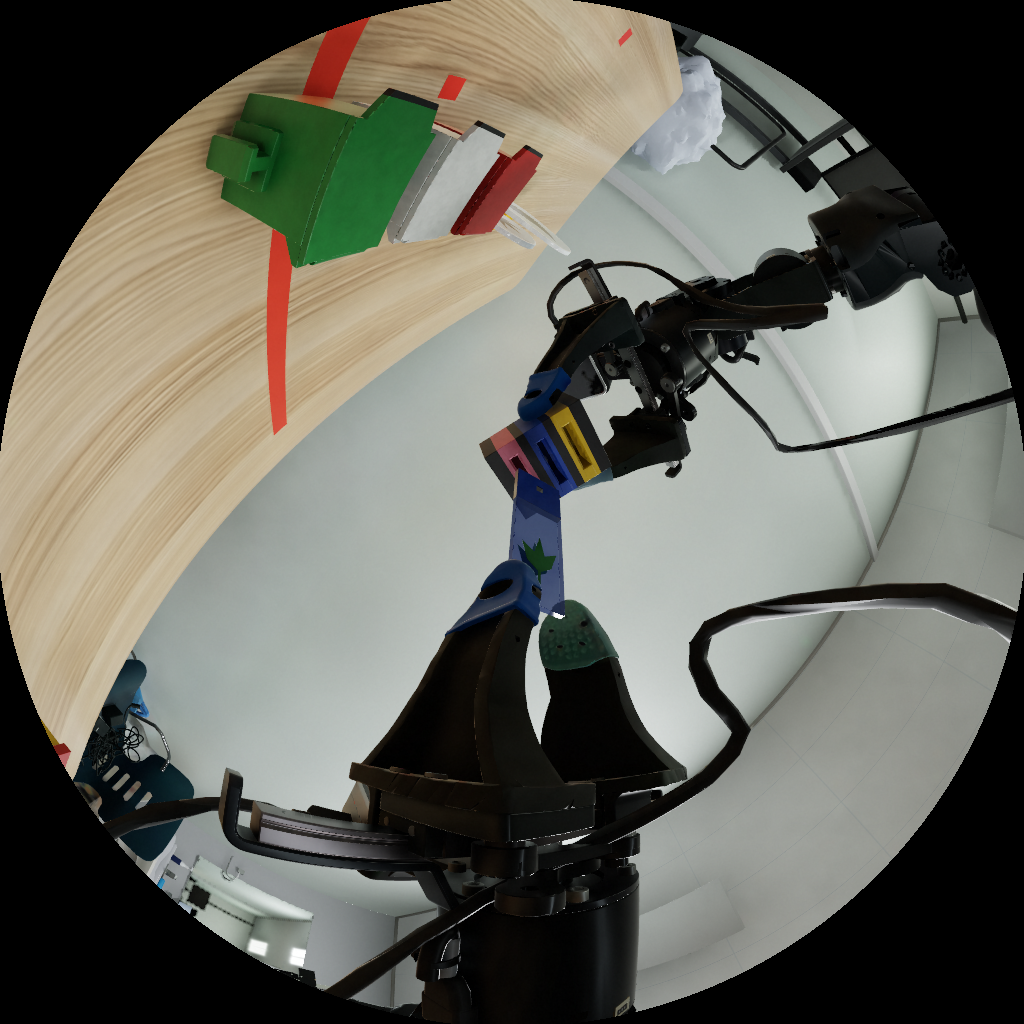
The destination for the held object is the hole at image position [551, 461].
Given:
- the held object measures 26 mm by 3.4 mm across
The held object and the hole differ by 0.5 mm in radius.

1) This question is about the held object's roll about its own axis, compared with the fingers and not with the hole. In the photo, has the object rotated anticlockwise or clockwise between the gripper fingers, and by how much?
It has rotated 14° anticlockwise between the fingers.
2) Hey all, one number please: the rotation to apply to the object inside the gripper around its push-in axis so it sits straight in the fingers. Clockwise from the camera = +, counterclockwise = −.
14°
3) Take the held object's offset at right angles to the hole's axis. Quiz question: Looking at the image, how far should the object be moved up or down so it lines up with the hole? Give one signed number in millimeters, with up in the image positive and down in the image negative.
+8.5 mm
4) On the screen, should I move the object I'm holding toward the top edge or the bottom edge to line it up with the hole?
top
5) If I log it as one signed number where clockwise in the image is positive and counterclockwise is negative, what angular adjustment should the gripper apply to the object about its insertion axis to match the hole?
28°
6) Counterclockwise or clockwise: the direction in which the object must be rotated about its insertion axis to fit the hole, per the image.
clockwise
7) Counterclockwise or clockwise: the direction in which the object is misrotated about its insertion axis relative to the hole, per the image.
counterclockwise
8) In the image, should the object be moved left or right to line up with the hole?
Right
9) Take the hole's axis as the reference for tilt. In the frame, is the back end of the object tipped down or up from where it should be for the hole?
down
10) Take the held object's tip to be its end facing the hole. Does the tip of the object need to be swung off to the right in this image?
No.
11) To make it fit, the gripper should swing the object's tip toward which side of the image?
Left
